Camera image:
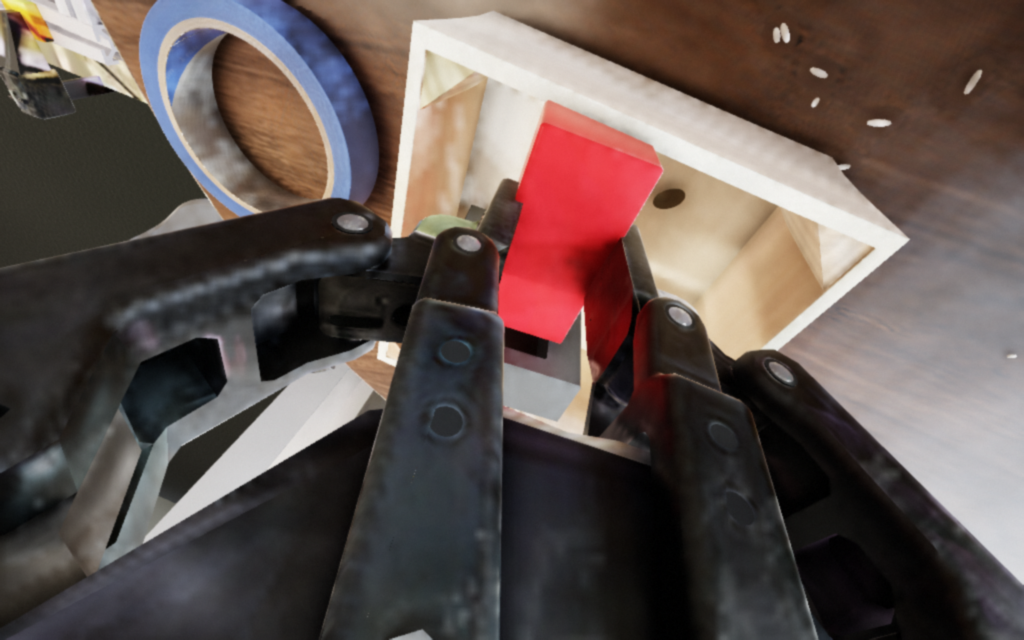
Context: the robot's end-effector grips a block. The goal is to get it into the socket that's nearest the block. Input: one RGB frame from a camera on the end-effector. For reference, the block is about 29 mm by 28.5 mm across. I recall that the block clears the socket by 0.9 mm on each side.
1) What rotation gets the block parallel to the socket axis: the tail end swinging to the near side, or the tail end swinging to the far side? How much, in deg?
0 deg
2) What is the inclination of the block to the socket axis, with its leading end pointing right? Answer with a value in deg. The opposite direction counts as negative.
-1
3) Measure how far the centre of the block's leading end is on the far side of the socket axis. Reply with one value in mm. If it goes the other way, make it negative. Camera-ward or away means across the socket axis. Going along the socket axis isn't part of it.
3.7
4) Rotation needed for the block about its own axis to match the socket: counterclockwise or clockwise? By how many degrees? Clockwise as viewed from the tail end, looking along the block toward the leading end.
1 deg clockwise
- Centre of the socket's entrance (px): (507, 313)
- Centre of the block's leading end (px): (522, 303)
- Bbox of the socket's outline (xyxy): [453, 274, 552, 359]
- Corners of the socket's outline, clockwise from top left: (473, 274), (552, 300), (546, 359), (453, 330)
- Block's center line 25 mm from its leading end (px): (549, 243)
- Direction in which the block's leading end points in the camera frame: [-0.30, 0.68, 0.66]
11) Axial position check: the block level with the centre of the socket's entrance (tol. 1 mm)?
No
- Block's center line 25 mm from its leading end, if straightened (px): (548, 243)
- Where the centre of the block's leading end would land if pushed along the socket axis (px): (519, 311)
